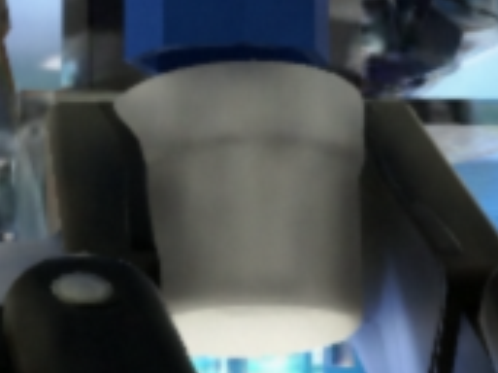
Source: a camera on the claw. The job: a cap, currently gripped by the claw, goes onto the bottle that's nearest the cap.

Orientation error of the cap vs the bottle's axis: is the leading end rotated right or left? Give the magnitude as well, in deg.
left, 3.1 degrees

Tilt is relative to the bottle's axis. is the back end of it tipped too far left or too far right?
right

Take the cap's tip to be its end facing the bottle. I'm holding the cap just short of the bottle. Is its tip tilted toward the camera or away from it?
Away from the camera.

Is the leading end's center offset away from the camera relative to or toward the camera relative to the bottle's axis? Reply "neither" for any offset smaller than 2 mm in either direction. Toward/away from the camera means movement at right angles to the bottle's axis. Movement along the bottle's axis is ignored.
away

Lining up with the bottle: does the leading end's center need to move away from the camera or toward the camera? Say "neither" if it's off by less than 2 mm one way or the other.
toward
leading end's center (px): (234, 110)
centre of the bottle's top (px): (227, 62)
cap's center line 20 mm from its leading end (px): (247, 303)
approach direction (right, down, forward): [0.02, -0.98, 0.18]
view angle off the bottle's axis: 79.0 degrees
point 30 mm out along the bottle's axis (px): (228, 370)
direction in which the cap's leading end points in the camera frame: [0.01, -0.91, 0.40]
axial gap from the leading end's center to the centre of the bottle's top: 4.1 mm
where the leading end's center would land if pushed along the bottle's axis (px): (234, 71)
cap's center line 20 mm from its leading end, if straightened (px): (235, 310)
